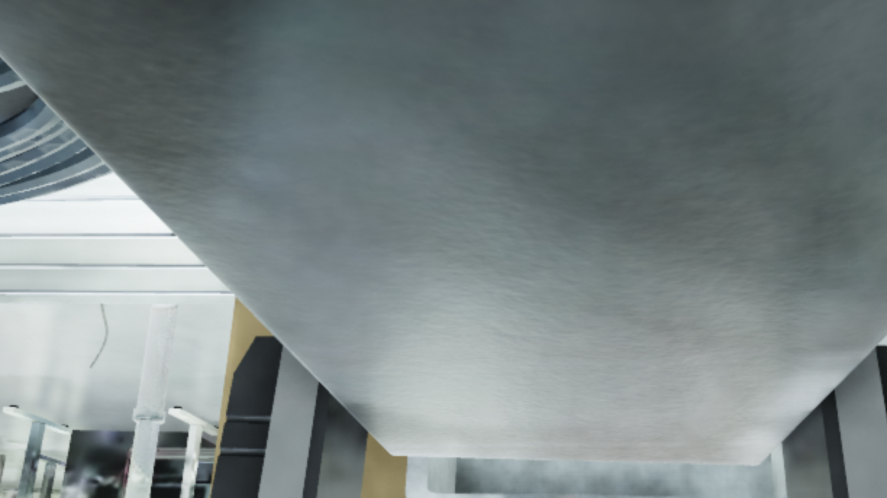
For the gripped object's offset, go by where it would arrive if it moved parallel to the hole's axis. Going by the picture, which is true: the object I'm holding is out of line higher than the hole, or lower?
higher
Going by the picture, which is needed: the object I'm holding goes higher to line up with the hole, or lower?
lower
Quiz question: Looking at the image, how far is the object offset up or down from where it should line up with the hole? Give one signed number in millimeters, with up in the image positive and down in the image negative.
+2.0 mm
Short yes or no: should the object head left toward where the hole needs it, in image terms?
No
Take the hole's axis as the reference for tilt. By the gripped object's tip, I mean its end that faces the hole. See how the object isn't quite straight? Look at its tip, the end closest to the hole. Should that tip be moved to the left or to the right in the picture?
Right
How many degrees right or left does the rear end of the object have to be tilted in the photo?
4° left.
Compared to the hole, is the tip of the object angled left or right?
Left.
